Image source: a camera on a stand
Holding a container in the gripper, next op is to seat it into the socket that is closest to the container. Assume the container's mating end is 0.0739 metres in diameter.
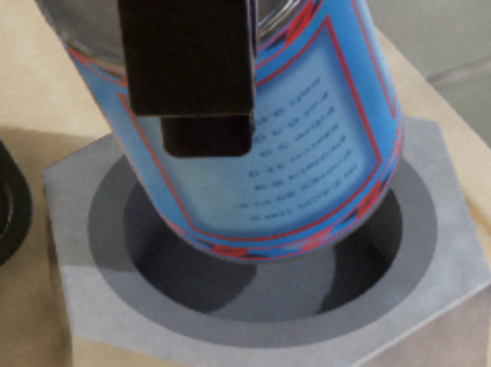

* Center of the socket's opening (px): (262, 222)
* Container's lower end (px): (272, 143)
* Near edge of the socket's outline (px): (261, 322)
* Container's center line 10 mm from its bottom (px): (265, 127)
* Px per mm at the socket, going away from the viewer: 2.4
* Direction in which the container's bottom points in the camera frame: [0.24, 0.40, 0.88]
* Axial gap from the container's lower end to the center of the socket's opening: 26.1 mm
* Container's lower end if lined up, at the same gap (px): (262, 153)
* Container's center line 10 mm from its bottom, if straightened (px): (272, 116)
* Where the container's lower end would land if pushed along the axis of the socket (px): (271, 212)
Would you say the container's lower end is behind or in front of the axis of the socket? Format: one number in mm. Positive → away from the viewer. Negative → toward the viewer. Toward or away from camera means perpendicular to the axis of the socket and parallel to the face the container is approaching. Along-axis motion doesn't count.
4.1
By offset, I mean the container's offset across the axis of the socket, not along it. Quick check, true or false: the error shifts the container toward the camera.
False
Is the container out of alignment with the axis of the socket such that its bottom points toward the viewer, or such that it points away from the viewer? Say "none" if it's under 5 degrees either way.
Away
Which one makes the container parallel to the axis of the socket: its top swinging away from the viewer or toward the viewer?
Away
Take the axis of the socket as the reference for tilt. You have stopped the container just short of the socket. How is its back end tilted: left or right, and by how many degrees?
Left, 12.0°
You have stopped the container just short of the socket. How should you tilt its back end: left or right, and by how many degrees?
Right, 12.0°
